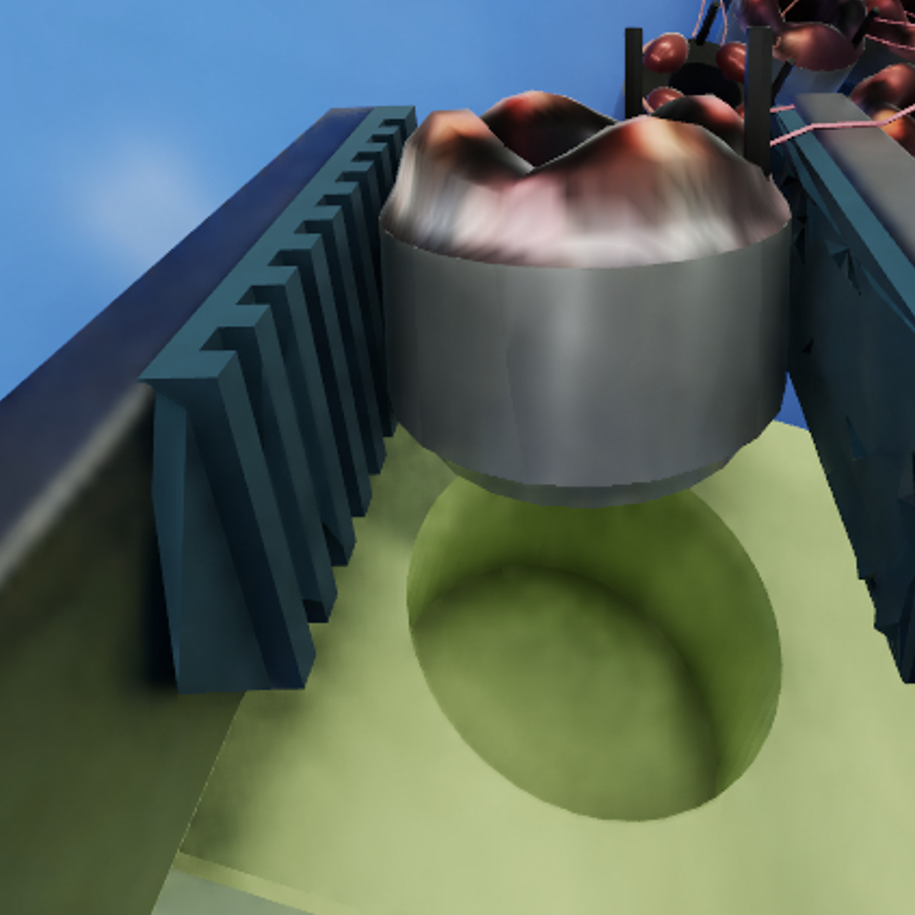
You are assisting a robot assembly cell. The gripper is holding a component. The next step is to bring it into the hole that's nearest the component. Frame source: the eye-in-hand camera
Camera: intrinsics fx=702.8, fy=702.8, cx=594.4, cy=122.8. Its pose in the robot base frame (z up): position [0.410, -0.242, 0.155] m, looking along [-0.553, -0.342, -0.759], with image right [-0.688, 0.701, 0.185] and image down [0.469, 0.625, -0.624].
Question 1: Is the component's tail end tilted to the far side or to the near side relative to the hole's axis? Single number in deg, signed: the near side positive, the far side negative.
-6
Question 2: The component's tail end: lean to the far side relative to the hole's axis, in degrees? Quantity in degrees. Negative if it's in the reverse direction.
6
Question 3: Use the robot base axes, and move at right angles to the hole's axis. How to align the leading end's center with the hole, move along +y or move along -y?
+y
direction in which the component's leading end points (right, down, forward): [0.01, 0.99, 0.14]
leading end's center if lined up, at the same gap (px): (651, 431)
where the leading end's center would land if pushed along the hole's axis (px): (541, 552)
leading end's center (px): (588, 400)
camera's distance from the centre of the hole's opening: 8.4 cm
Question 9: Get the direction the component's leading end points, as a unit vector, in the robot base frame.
[0.38, 0.58, -0.72]
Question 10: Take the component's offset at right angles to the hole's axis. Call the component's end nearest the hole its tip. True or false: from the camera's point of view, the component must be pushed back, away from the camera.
False
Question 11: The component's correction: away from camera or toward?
Toward the camera.
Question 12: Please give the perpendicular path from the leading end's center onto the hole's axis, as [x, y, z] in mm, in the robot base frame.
[-2.0, 6.0, 1.1]
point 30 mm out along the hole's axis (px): (685, 334)
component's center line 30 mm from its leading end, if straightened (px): (679, 103)
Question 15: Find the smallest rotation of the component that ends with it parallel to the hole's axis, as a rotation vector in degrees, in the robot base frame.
[-16, 0, -8]
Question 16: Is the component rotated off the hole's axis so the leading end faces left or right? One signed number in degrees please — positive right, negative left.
17
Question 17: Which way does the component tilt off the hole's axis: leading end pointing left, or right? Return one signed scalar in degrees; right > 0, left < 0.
17
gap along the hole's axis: 19.3 mm
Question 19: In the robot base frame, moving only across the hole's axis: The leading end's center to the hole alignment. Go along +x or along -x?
-x
